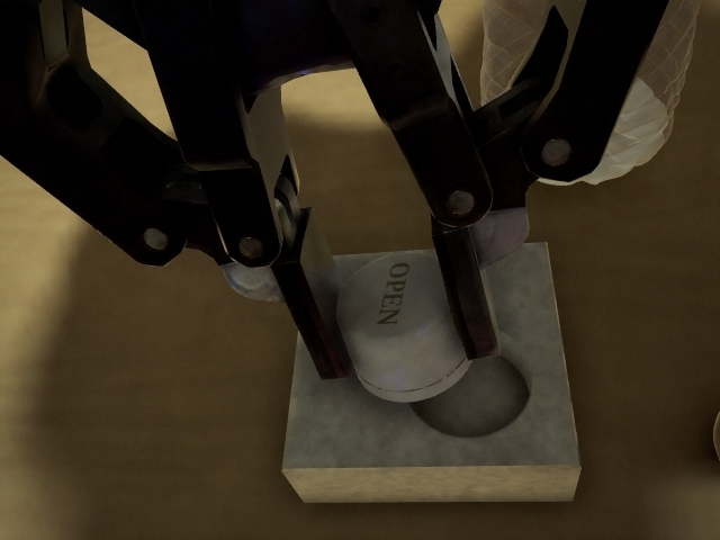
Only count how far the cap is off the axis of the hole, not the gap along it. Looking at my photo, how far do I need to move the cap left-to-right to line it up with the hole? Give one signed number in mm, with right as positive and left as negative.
+12.1 mm
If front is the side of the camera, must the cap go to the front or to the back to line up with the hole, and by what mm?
To the front, 6.7 mm.
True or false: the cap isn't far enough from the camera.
False
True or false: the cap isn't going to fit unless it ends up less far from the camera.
True
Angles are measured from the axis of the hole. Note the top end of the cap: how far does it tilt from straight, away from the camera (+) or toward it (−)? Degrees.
12°
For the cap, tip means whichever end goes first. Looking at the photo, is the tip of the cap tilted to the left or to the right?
To the right.
